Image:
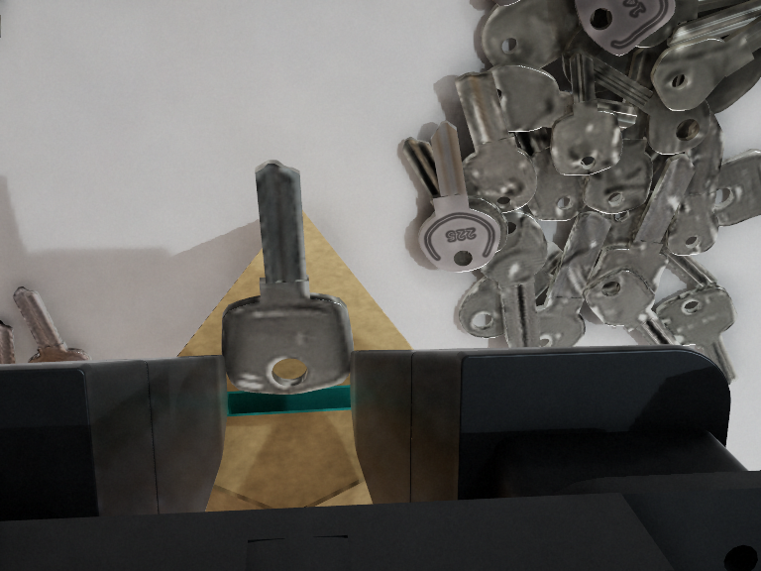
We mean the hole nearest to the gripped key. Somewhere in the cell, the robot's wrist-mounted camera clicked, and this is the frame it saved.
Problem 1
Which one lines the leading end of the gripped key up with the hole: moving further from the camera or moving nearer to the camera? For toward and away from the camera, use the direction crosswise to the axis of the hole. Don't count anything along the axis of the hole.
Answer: Further
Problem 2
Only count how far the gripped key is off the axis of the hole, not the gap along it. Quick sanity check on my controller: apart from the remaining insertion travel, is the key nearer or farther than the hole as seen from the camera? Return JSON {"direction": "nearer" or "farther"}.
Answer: {"direction": "nearer"}
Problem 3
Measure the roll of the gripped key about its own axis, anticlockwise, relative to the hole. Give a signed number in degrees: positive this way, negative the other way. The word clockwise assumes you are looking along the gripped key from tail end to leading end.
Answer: 2
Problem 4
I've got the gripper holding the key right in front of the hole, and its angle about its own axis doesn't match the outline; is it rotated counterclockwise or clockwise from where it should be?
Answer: It's rotated 2° counterclockwise from where it should be.
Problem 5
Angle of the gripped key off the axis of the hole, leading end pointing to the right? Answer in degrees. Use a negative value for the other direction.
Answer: -1
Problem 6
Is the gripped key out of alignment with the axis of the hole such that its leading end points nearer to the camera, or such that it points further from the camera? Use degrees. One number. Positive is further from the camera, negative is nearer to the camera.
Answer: -1
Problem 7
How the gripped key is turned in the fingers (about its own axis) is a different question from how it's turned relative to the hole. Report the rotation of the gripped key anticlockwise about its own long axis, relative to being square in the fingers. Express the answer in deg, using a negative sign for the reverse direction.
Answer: 1
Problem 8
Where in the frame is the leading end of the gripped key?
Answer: (291, 391)
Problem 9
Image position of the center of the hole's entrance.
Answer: (292, 400)
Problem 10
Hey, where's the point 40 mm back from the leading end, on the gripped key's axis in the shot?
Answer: (275, 200)
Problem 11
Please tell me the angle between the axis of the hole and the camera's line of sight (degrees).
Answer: 48 degrees
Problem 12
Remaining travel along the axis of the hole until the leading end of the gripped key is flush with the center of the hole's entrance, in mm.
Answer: 14.9 mm
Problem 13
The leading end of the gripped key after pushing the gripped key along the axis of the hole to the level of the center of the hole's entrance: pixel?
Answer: (296, 449)
